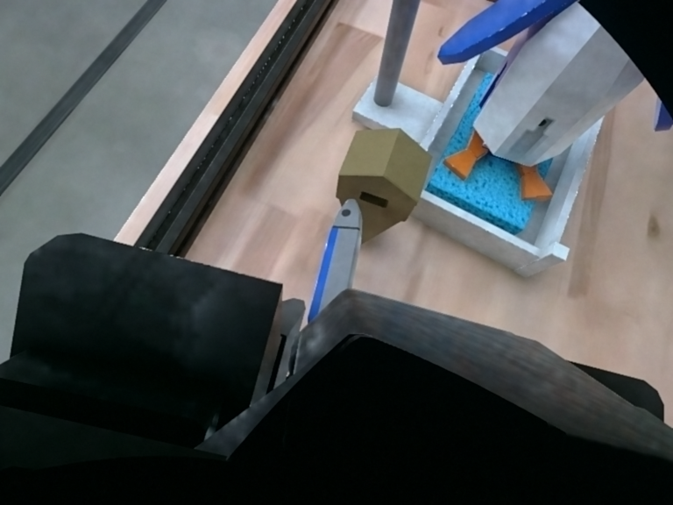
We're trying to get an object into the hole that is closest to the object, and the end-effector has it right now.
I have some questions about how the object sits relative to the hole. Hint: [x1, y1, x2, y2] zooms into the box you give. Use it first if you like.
[230, 140, 420, 330]
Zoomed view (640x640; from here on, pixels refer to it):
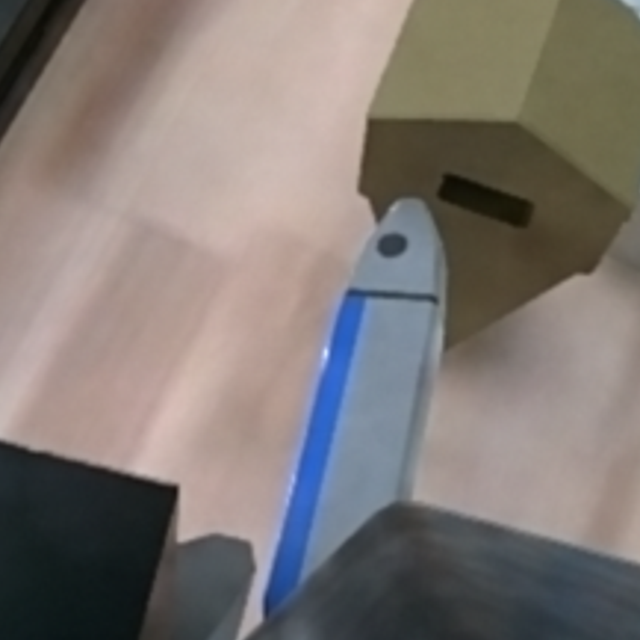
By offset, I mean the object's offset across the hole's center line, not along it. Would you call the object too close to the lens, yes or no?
Yes
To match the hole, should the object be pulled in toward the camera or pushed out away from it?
Pushed out
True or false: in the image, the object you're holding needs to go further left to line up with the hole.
False
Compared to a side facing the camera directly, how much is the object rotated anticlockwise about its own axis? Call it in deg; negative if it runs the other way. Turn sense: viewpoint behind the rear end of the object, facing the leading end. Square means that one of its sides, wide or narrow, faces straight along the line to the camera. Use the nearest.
15
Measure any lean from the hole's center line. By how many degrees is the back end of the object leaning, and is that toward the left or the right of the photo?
7°, toward the right.
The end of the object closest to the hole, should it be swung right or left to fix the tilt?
It should be swung right.
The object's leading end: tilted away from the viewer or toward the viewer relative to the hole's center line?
Away
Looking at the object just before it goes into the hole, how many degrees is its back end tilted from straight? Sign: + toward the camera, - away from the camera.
+11°
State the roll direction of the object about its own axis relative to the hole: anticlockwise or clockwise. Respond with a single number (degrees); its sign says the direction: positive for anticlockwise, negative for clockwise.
17
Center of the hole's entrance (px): [485, 201]
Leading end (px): [414, 213]
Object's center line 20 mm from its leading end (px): [385, 343]
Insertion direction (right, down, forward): [0.33, -0.89, 0.31]
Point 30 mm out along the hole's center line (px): [412, 407]
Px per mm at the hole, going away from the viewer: 3.8
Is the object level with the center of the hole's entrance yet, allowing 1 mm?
No
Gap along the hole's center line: 5.9 mm
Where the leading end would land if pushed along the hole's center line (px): [429, 174]
